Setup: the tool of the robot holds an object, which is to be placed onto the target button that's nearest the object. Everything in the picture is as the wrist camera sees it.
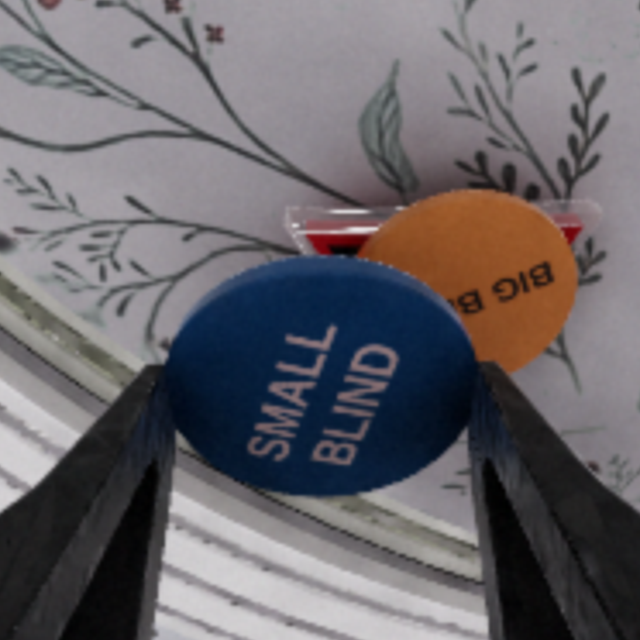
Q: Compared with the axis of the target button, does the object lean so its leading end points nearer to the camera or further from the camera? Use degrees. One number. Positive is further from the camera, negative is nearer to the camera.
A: 1
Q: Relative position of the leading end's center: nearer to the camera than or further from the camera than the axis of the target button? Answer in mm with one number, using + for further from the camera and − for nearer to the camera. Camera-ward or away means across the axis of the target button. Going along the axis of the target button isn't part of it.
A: -11
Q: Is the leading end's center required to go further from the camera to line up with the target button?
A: Yes
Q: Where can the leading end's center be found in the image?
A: [321, 380]
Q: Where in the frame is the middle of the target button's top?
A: [465, 304]
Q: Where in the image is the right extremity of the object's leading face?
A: [473, 355]
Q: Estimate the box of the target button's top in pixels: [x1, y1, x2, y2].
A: [346, 199, 578, 391]
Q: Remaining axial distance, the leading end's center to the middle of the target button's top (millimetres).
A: 30 mm
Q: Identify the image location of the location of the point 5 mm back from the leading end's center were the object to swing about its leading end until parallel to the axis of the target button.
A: [320, 400]
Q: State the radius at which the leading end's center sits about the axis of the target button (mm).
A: 30 mm
